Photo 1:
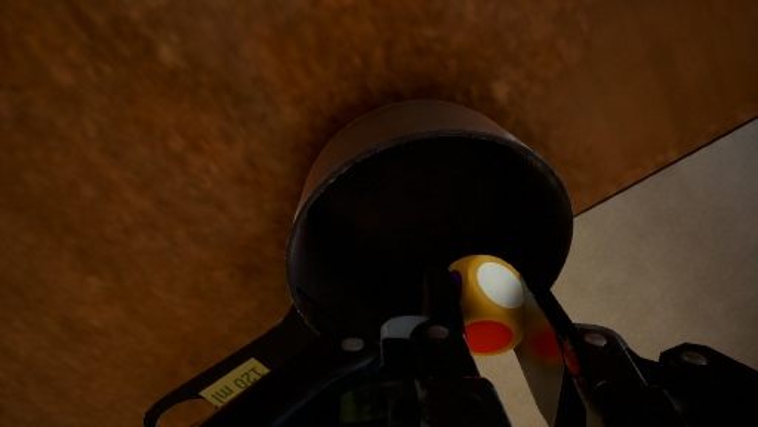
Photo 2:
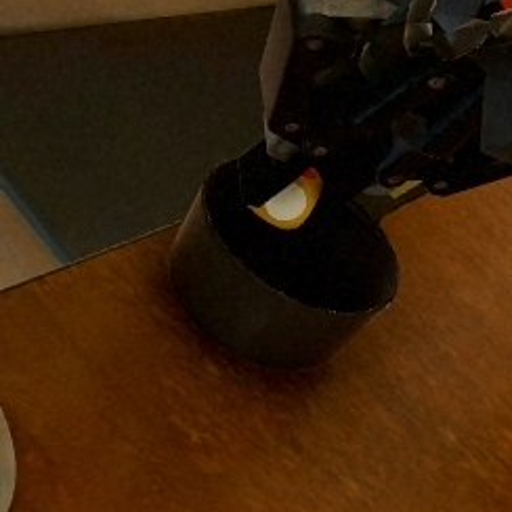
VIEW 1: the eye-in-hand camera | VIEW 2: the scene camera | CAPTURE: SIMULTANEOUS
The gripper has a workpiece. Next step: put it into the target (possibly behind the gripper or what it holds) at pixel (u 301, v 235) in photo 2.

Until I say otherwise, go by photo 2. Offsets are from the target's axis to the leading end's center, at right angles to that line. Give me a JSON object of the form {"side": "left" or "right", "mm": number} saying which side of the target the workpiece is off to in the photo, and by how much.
{"side": "left", "mm": 14.4}

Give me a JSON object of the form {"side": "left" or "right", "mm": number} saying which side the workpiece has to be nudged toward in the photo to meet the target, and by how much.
{"side": "right", "mm": 14.4}

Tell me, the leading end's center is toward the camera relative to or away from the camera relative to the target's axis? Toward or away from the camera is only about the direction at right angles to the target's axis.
Toward

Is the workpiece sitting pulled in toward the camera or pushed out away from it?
Pulled in toward the camera, 4.3 mm.

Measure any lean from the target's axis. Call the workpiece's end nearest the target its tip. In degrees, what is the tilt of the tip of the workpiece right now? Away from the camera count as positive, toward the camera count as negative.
-14°

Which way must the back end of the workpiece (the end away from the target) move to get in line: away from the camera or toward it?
Toward it
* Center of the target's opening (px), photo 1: (431, 259)
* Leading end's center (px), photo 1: (477, 277)
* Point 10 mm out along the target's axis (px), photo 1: (437, 279)
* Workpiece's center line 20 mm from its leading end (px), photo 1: (485, 333)
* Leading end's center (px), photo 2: (268, 213)
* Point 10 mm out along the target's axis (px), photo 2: (314, 217)
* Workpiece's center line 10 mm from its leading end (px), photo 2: (282, 191)
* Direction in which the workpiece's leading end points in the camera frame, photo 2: [-0.56, 0.78, 0.27]
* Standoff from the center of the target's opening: 2.4 mm
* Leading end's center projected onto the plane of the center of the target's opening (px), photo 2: (265, 218)
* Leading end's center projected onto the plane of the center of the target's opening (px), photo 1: (476, 272)
